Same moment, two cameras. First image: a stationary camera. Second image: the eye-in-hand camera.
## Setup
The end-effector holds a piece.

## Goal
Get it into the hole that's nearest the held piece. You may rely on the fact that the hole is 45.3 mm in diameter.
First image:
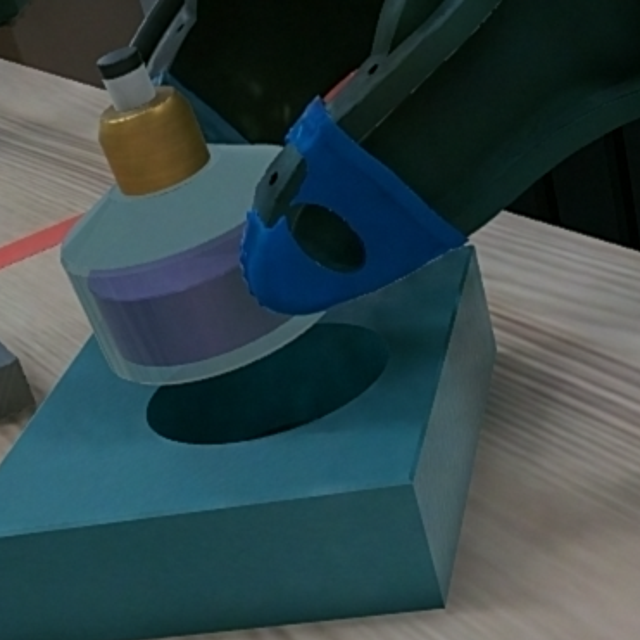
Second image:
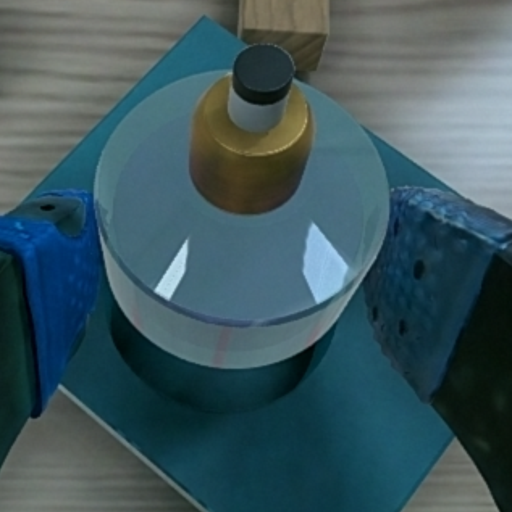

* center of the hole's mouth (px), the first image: (266, 380)
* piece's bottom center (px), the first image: (225, 318)
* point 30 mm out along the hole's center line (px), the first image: (219, 223)
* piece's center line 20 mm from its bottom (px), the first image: (182, 214)
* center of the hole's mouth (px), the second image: (221, 294)
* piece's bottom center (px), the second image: (229, 250)
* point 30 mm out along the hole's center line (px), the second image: (236, 236)
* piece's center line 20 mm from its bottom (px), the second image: (240, 192)
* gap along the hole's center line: 13.8 mm
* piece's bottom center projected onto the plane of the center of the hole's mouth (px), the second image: (223, 275)
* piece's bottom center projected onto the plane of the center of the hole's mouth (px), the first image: (247, 388)

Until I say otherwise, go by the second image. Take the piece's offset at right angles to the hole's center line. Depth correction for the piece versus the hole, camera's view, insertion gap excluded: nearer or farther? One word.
nearer

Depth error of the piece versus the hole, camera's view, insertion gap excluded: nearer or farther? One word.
farther

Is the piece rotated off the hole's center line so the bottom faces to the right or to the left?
right

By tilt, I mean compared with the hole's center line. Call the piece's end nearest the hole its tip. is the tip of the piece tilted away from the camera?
no

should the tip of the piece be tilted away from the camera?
yes

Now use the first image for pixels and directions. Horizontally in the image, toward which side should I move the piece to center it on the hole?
The right.
